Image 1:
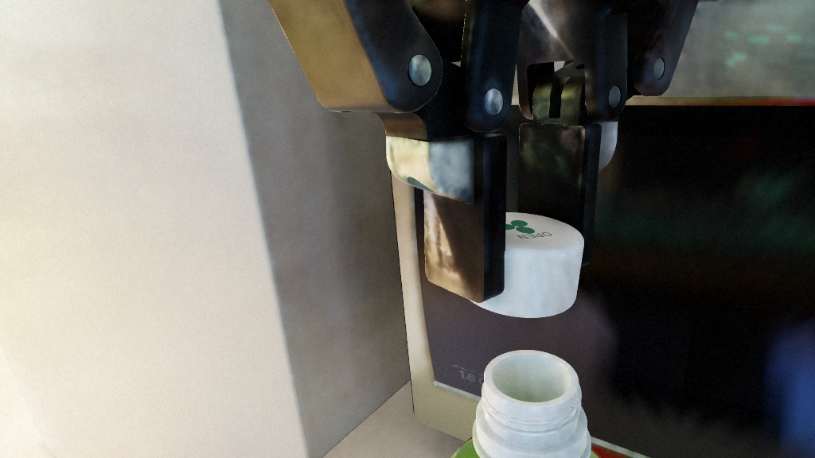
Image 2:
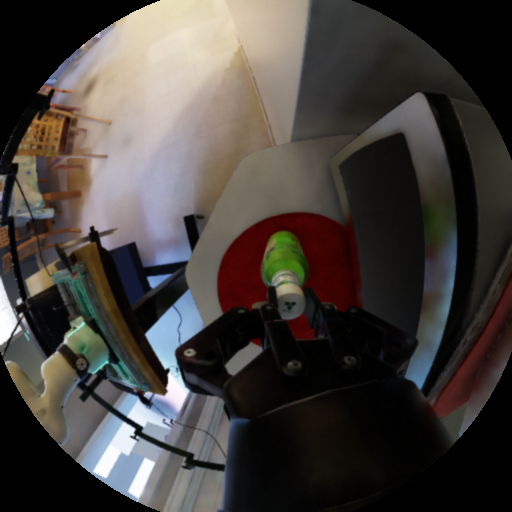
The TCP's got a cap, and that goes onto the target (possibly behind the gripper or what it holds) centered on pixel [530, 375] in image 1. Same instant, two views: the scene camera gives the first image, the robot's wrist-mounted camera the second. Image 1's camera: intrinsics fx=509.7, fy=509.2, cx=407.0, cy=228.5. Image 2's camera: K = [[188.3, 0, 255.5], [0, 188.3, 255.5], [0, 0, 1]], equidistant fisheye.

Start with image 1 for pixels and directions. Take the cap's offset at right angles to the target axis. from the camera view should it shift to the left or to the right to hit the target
to the right
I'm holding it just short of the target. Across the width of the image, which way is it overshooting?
To the left.
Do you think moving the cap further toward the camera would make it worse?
No
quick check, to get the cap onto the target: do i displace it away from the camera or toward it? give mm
toward the camera, 4 mm
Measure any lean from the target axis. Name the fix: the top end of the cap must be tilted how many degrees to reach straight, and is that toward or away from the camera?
2.2 degrees toward the camera
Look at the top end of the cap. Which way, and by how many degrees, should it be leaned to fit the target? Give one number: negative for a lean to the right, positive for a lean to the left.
+6.3°
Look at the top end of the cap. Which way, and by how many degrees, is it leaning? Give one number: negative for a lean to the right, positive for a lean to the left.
-6.3°
